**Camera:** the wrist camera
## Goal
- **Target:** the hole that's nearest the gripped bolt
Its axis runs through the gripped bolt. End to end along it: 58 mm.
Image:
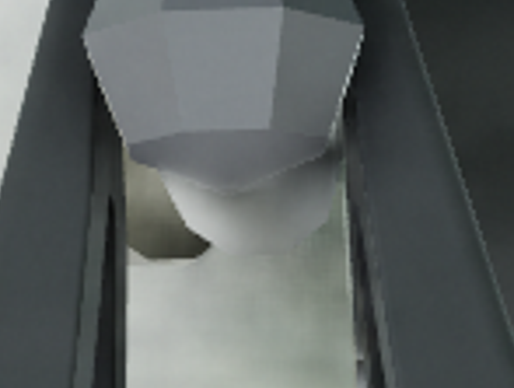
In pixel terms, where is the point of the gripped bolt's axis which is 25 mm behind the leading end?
x=243, y=117

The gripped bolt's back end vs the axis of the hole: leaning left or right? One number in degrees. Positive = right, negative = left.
0

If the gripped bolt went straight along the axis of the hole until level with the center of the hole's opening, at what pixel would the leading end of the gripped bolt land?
x=257, y=173

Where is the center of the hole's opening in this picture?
x=156, y=175

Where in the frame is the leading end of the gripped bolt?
x=255, y=172

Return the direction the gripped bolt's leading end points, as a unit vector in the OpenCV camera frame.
[0.07, 0.35, 0.94]

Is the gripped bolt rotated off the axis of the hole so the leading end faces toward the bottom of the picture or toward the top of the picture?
down

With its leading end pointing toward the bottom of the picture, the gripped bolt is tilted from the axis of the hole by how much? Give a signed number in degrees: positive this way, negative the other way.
9

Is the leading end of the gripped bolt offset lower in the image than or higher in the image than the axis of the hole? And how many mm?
0.2 mm higher

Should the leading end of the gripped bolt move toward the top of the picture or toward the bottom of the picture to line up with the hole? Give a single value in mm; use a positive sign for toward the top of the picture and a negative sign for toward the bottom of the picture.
-0.2
